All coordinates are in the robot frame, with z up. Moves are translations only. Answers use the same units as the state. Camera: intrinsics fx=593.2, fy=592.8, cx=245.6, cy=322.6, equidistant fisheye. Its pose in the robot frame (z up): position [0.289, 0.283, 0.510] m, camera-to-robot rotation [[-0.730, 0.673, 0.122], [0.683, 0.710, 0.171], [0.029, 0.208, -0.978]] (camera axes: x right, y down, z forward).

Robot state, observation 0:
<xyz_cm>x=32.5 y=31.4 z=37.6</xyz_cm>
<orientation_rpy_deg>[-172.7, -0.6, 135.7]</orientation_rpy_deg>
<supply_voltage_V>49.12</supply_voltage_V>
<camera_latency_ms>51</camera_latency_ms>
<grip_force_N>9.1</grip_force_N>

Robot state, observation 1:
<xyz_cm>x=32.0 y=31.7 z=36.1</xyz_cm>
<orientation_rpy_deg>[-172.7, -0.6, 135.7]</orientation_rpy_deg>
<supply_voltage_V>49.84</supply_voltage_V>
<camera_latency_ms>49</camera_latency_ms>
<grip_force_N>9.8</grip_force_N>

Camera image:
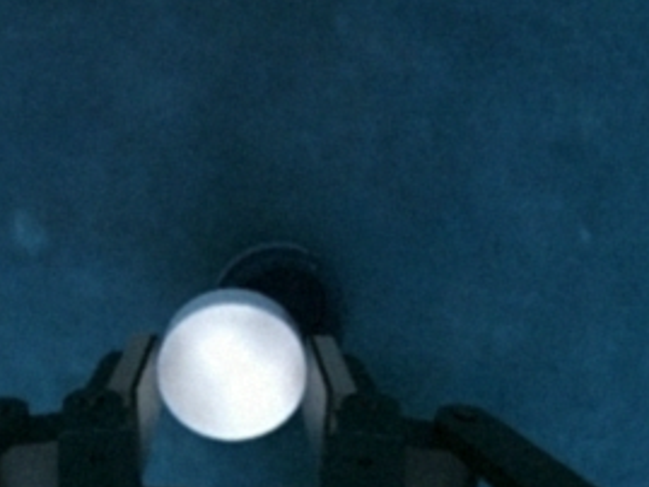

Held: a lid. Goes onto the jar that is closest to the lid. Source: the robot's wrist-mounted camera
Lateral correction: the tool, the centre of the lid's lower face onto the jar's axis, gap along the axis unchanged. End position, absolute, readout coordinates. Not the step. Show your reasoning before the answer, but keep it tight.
Now at x=32.0 y=31.7 z=36.1
Move by x=-1.7 y=0.3 z=0.0
x: 32.0 - 1.7 = 30.3
y: 31.7 + 0.3 = 32.0
z: 36.1 + 0.0 = 36.1
Answer: x=30.3 y=32.0 z=36.1
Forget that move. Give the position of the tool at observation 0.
x=32.5 y=31.4 z=37.6
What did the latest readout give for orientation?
[-172.7, -0.6, 135.7]
